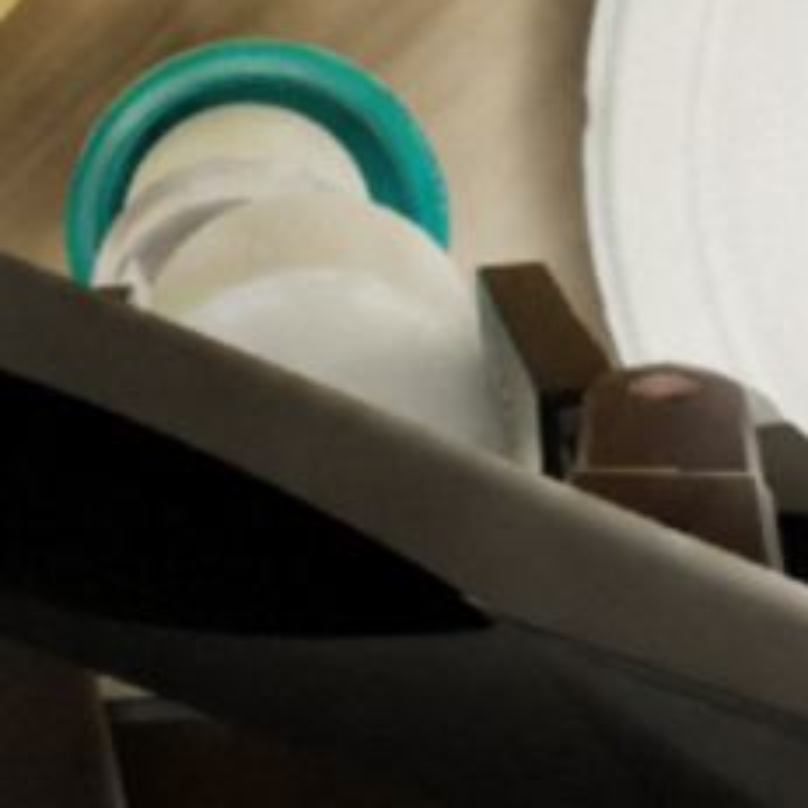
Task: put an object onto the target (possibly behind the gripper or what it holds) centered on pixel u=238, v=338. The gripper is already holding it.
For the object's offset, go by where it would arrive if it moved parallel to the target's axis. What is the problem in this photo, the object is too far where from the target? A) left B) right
B

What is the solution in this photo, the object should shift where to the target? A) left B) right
A

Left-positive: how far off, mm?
-7.0 mm

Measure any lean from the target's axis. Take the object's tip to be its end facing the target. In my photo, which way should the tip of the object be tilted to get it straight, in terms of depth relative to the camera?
Away from the camera

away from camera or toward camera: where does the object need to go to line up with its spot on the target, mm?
away from camera, 2.6 mm
